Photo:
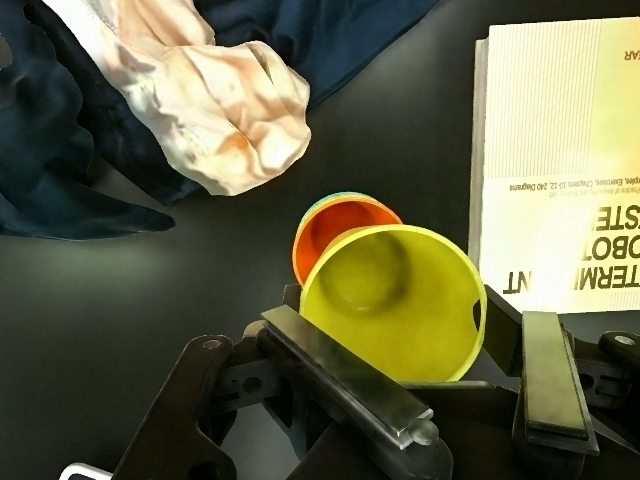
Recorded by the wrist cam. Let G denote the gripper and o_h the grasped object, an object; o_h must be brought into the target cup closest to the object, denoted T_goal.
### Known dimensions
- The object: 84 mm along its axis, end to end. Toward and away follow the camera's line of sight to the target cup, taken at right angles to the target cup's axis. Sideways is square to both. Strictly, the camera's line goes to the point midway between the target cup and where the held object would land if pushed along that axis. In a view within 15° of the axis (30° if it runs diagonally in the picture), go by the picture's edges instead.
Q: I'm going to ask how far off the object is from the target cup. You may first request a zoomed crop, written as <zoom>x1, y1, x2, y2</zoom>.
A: <zoom>260, 140, 500, 380</zoom>
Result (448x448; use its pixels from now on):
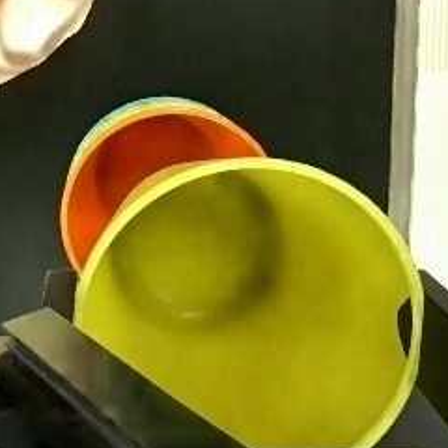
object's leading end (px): (193, 244)
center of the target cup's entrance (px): (172, 219)
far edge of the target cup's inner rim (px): (209, 311)
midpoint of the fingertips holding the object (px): (227, 292)
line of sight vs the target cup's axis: 16.4°
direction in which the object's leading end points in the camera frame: [-0.03, -0.15, 0.99]
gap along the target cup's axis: 7.7 mm
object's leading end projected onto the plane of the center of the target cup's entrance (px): (190, 237)
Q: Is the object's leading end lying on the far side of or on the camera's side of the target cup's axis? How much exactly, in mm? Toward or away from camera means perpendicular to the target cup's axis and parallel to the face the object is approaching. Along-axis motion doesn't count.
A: far side, 8.4 mm
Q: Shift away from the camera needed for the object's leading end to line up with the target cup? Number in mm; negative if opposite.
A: -8.4
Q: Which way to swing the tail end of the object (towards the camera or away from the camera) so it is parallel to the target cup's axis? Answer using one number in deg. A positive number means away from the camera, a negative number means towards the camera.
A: 3.2
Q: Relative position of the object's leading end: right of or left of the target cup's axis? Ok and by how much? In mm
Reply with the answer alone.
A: right, 3.5 mm
